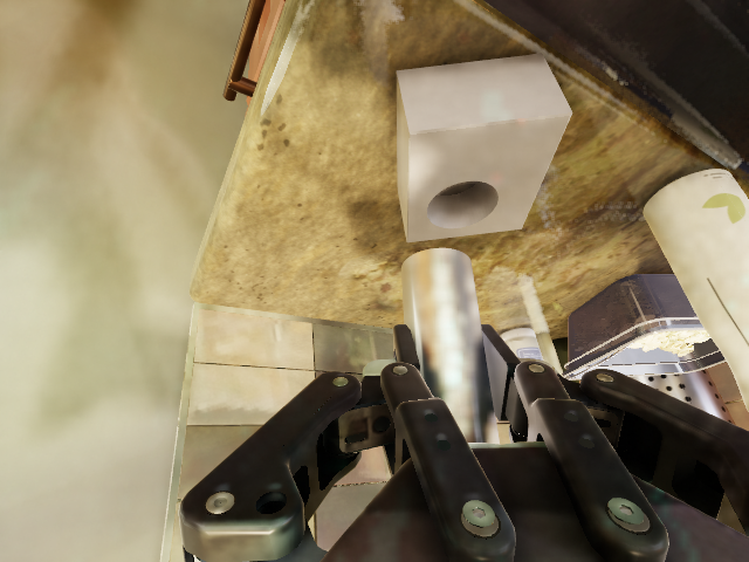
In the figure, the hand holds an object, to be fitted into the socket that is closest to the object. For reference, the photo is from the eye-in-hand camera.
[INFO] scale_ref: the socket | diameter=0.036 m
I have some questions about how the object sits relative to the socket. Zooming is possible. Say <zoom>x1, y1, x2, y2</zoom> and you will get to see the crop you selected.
<zoom>200, 80, 620, 500</zoom>
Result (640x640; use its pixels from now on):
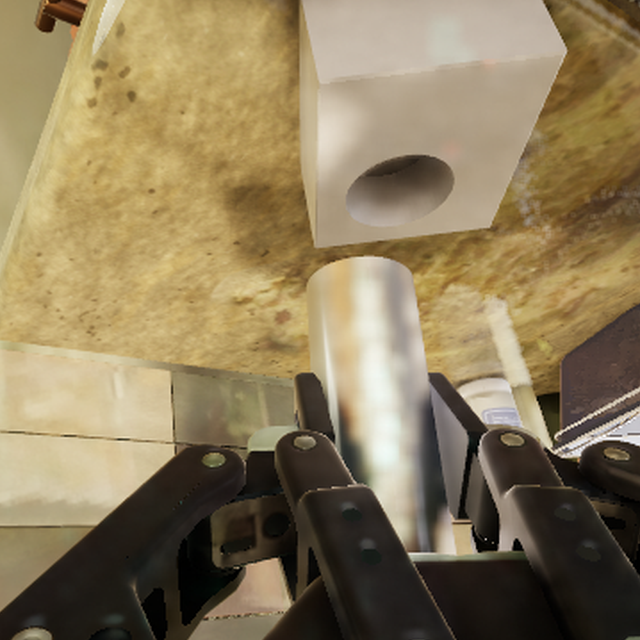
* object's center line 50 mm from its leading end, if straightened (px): (393, 449)
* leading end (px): (358, 283)
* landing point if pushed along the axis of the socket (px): (339, 192)
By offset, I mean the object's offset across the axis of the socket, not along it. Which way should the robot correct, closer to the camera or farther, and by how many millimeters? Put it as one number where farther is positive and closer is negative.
+8.6 mm
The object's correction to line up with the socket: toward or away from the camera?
Away
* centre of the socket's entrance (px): (399, 193)
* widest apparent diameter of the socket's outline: 113 px
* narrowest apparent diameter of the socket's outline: 66 px
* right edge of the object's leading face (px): (412, 275)
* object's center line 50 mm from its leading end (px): (376, 451)
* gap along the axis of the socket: 34.7 mm
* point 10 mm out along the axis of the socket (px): (405, 217)
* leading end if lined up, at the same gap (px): (423, 283)
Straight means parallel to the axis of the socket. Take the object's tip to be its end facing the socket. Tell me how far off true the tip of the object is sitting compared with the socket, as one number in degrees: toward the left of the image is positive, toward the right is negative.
-5°
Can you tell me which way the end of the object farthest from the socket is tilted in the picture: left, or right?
Left
